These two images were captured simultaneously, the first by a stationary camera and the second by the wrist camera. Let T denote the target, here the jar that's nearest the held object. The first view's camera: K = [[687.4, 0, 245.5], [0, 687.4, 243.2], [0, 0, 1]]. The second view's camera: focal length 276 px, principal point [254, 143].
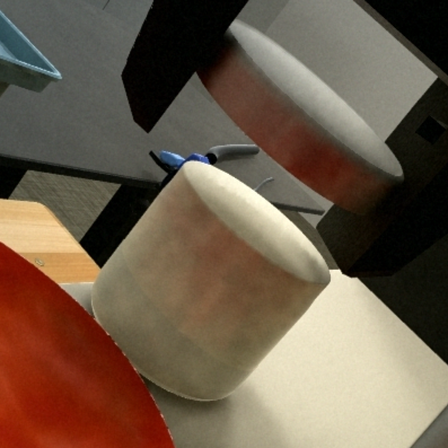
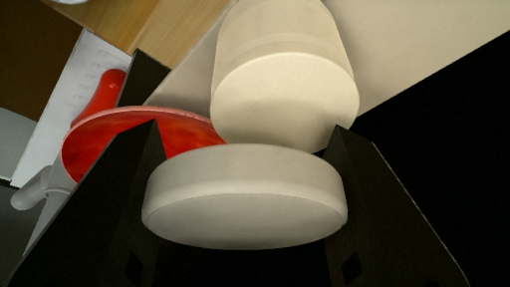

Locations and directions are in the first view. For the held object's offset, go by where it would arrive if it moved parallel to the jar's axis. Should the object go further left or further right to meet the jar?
right

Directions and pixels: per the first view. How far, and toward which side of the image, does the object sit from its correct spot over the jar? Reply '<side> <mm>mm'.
left 7.0mm

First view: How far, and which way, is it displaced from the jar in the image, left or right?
7.0 mm left

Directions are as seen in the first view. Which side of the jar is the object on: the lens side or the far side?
the lens side

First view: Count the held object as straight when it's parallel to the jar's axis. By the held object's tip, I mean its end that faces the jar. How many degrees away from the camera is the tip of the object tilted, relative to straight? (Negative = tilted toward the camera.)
5°

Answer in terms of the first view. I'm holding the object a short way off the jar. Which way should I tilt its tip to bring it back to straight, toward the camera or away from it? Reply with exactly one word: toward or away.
toward

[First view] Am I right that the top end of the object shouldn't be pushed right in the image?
Yes

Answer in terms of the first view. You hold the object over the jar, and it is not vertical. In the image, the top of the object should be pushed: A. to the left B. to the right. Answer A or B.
A

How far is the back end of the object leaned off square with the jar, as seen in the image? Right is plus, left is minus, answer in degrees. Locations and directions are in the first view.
2°
